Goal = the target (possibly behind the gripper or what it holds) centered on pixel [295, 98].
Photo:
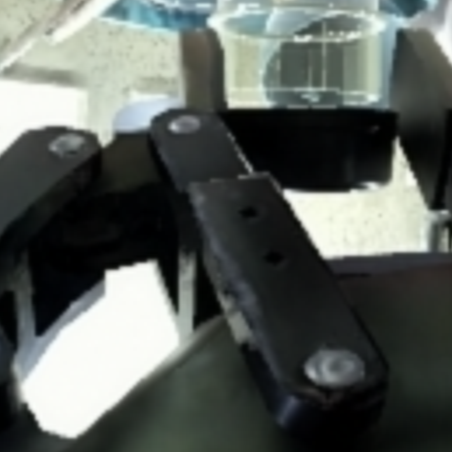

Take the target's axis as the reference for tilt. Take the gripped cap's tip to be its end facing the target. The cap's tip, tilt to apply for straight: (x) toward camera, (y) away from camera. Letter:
y
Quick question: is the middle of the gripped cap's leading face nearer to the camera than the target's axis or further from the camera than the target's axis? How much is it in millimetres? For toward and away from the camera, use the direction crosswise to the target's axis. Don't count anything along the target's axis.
Can't tell exactly from this view: probably between 14.0 mm nearer and 15.0 mm further. A closer look or another angle would help.
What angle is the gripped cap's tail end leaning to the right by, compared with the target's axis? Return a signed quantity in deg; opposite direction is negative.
0
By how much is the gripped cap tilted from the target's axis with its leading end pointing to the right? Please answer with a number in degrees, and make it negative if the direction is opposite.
0
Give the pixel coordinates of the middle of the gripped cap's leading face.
(303, 110)
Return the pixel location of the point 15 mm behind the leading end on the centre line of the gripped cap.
(301, 183)
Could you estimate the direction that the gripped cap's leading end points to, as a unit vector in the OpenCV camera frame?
[0.03, -0.99, 0.12]
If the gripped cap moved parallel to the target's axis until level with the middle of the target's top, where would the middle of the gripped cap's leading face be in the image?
(303, 98)
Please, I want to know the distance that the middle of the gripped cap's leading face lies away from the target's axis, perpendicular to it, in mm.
1.7 mm
